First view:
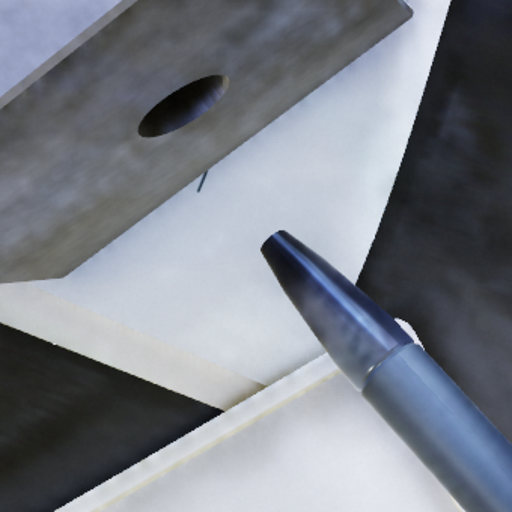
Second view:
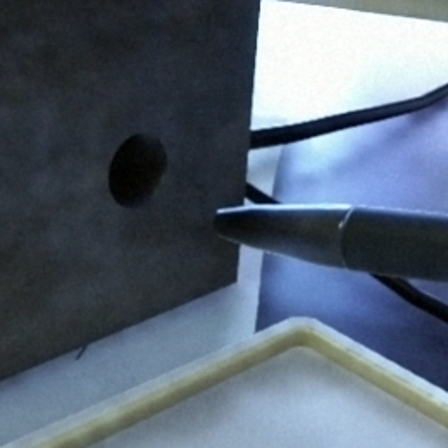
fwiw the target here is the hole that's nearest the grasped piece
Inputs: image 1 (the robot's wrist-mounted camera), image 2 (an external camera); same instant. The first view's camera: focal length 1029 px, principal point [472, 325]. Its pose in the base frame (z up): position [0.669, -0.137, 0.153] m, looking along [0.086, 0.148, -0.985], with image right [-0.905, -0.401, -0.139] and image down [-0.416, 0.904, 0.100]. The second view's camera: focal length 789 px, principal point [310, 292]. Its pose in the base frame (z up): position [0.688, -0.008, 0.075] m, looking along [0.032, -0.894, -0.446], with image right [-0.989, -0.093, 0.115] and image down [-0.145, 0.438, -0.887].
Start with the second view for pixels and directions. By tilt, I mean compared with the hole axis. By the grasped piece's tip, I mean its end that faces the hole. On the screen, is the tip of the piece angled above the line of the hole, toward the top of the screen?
No
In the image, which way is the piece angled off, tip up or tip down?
Tip down
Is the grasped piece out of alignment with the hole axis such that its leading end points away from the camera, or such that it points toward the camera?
Toward
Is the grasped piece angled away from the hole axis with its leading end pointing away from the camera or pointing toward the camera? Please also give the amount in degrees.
Toward, 5°
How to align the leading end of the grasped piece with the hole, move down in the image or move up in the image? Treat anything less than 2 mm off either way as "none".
Up
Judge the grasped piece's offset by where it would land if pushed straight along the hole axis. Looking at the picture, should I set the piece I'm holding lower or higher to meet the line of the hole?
higher
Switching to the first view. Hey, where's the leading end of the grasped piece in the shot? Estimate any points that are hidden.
[273, 241]
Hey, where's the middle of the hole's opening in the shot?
[184, 106]
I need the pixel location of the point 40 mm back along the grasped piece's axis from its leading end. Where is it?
[493, 483]
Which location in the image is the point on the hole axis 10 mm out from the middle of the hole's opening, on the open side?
[231, 175]
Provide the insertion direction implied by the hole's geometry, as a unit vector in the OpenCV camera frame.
[-0.56, -0.83, 0.00]
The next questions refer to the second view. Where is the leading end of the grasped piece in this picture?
[220, 223]
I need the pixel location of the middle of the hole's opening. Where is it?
[138, 171]
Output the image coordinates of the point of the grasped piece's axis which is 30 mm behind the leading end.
[410, 245]
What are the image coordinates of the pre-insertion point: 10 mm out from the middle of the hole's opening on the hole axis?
[183, 189]
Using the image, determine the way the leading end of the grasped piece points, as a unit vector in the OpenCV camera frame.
[-0.90, -0.14, 0.41]
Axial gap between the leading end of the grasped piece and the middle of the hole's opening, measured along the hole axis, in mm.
19.0 mm
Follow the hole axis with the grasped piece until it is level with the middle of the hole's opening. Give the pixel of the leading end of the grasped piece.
[134, 186]
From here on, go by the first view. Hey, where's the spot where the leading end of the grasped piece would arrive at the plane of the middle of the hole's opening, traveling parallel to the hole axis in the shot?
[186, 113]
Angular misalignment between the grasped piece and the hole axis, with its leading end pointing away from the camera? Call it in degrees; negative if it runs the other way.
12
